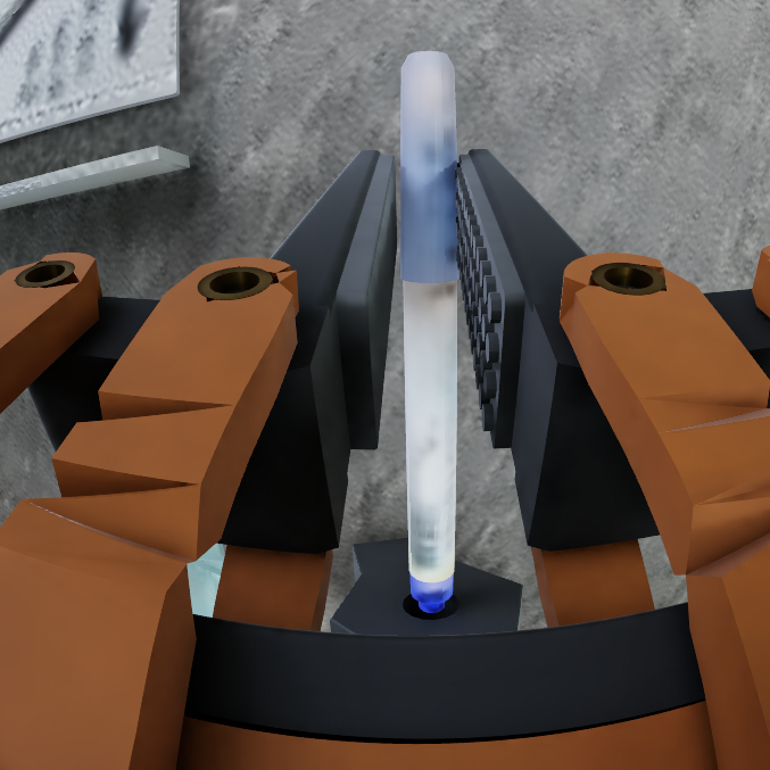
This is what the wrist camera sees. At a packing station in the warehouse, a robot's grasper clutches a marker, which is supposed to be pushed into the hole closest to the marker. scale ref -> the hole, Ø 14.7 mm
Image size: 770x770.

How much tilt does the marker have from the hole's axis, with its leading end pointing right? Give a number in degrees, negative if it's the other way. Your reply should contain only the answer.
0
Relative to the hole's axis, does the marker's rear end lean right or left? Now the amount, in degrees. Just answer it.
0°
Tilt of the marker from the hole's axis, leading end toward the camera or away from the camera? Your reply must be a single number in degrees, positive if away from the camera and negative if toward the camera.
9
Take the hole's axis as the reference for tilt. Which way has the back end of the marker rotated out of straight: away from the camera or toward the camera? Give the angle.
Toward the camera, 9°
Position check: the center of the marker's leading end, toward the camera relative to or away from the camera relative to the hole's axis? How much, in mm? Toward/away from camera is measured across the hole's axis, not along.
2.5 mm toward
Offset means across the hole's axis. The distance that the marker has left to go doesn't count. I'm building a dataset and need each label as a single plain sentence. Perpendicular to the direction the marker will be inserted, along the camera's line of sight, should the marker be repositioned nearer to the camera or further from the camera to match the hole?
It should be repositioned further from the camera.
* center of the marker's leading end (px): (431, 604)
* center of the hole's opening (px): (431, 604)
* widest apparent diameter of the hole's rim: 57 px
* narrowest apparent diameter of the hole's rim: 30 px
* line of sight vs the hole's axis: 54°
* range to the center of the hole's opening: 15.4 cm
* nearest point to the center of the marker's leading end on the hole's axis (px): (431, 599)
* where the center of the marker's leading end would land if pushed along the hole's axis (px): (431, 609)
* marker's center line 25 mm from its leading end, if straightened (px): (431, 524)
